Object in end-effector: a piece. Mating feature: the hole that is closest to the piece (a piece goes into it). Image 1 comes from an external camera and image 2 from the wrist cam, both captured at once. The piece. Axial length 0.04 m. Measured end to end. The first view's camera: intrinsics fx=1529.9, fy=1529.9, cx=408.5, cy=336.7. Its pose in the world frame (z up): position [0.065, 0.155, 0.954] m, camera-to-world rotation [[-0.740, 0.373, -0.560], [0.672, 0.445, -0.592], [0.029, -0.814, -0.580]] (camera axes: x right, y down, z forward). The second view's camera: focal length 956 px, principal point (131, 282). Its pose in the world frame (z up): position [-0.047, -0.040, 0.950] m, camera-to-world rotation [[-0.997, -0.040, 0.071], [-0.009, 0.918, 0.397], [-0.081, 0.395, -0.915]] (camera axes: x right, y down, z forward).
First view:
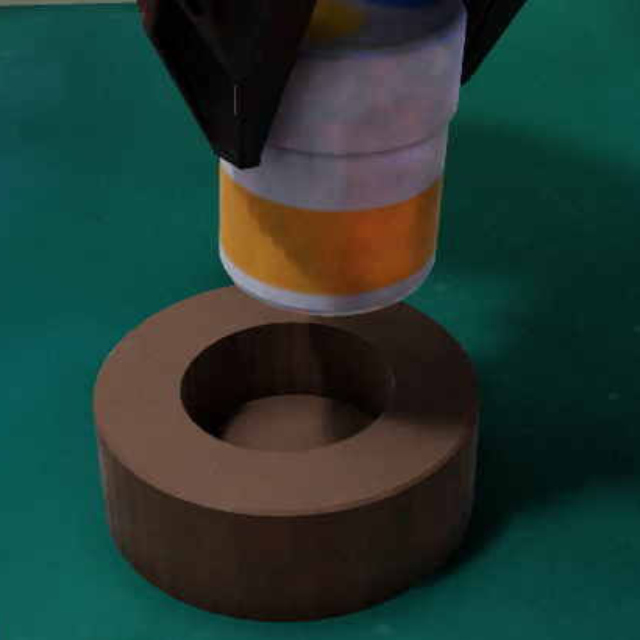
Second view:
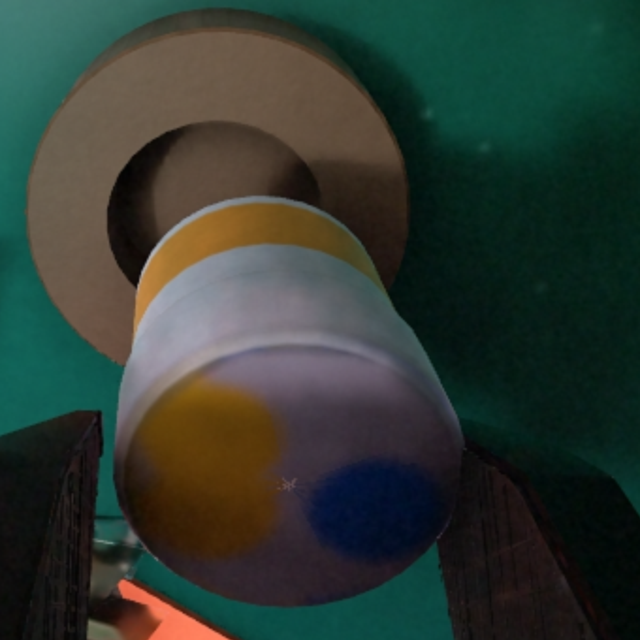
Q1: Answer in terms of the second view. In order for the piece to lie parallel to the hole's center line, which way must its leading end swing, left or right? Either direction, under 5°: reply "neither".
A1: neither
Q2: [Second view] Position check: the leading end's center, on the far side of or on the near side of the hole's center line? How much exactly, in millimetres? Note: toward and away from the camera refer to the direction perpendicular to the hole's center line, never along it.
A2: far side, 3.2 mm
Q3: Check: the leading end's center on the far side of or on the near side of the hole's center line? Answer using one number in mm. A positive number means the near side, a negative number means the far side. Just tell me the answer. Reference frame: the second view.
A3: -3.2
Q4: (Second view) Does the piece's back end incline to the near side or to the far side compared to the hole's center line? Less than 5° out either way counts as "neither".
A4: neither
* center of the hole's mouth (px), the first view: (288, 383)
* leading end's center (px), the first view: (327, 256)
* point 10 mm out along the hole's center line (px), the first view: (287, 329)
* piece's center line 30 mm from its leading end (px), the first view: (335, 67)
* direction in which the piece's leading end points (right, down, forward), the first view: [-0.07, 0.81, 0.59]
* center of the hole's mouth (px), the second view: (214, 224)
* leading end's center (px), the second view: (255, 301)
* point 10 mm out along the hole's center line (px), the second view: (214, 248)
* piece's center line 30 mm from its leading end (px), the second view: (271, 430)
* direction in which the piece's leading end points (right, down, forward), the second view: [0.06, -0.43, 0.90]
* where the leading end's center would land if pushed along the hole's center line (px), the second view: (250, 242)
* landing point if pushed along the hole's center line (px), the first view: (328, 377)
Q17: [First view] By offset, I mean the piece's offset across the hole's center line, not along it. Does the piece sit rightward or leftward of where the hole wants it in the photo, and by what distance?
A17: Rightward, 6.1 mm
